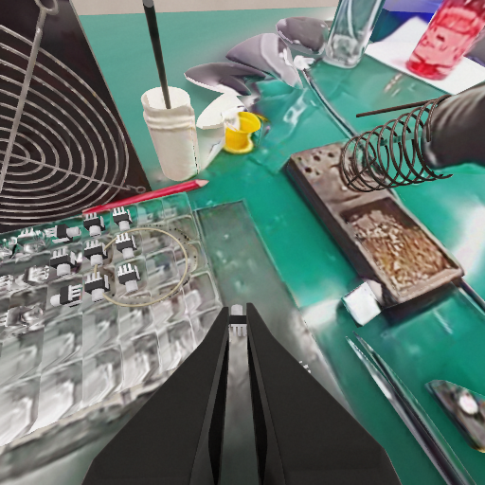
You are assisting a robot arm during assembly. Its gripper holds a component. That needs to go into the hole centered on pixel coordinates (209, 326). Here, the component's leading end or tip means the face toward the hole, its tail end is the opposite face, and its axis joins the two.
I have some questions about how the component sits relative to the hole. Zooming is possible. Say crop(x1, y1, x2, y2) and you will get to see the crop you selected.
crop(160, 250, 310, 400)
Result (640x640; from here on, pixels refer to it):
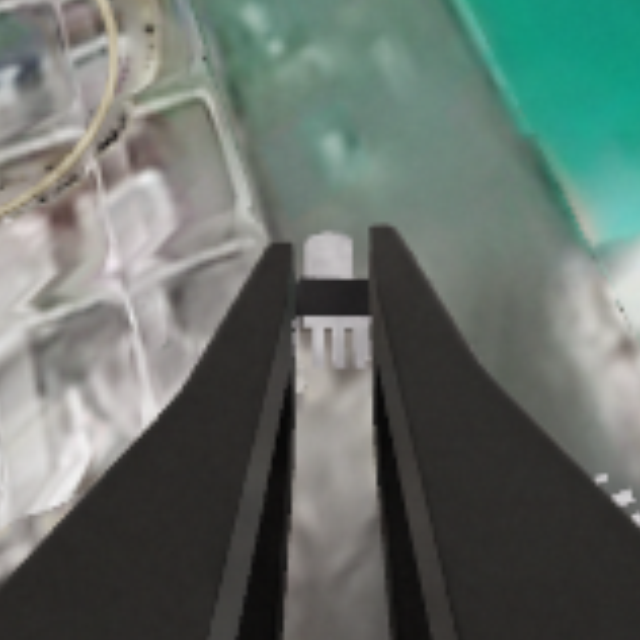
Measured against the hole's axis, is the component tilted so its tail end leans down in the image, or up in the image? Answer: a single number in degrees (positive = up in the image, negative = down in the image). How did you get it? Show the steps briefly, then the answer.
Leading end at (321, 311)
10 mm back along its center line: (339, 296)
If it were straight, that would be at (324, 298)
The difference has a component of 2.5 px up in the image
At about 8.44 px/mm, that's 2.5 / 8.44 = 0.3 mm
Its tail end leans asin(0.3 / 10) = 2° that way, so its leading end points down in the image
=> +2
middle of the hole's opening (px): (212, 324)
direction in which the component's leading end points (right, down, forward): [-0.25, 0.52, 0.82]
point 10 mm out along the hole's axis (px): (207, 312)
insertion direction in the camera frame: [-0.06, 0.51, 0.86]
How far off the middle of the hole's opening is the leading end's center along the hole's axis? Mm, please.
Hard to tell from nearly end-on: roughly 0 to 14 mm. A look from the side would help.
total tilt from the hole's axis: 11°
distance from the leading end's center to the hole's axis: 14.8 mm
